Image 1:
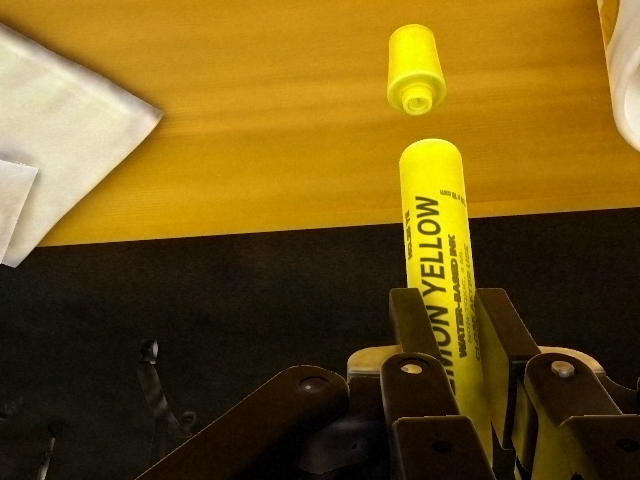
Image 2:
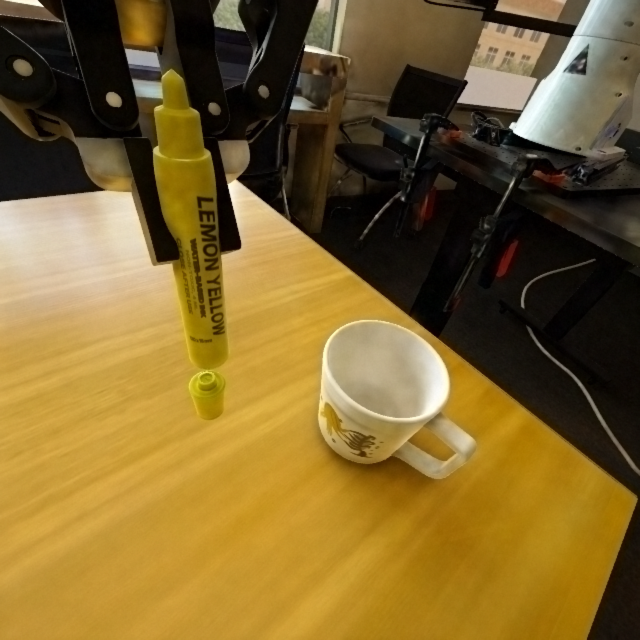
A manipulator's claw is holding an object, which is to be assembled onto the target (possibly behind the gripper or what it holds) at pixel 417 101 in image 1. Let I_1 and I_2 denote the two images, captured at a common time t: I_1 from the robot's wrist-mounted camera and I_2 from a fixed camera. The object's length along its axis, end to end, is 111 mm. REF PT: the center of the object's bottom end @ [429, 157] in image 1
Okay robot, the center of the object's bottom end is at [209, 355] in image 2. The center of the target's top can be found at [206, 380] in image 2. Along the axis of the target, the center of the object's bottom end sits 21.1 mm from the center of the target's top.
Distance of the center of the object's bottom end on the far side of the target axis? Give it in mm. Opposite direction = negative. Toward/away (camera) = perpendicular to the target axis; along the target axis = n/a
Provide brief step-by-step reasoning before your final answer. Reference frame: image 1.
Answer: Image 1: leading end at [429, 157], target at [417, 101]
Image 2: leading end at [209, 355], target at [206, 380]
Let g be the gap along the axis, d the offset away from image 1's camera, and s the offset to the right in image 1
s ≈ 2.0 mm
In image 1 it looks 16.7 mm out along the axis: 0.7 g + 0.71 d = 16.7
In image 2 it looks 11.3 mm out along the axis: 0.6 g - 0.74 d + 0.3 s = 11.3
Solving: g = 21.1 mm, d = 2.7 mm
Answer: 2.7
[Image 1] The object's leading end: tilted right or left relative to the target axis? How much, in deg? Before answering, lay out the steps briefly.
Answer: Leading end at [429, 157]
50 mm back along its center line: [443, 305]
If it were straight, that would be at [445, 305]
The difference has a component of 1.9 px left
At about 3.95 px/mm, that's 1.9 / 3.95 = 0.5 mm
Its tail end leans asin(0.5 / 50) = 1° that way, so its leading end points right
Answer: Right, 1°
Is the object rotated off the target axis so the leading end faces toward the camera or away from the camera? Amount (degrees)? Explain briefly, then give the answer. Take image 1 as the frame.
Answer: Leading end at [429, 157]
50 mm back along its center line: [443, 305]
If it were straight, that would be at [445, 305]
The difference has a component of 0.0 px away from the camera
At about 1.88 px/mm, that's 0.0 / 1.88 = 0.0 mm
Its tail end leans asin(0.0 / 50) = 0° that way
Answer: 0°
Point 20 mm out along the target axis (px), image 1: [422, 150]
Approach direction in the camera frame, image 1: [0.01, -0.82, 0.57]
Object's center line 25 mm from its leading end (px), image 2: [205, 318]
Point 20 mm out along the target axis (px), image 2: [203, 355]
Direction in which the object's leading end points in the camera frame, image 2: [-0.15, 0.72, 0.68]
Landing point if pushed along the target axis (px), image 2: [212, 381]
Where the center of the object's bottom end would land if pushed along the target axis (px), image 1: [424, 106]
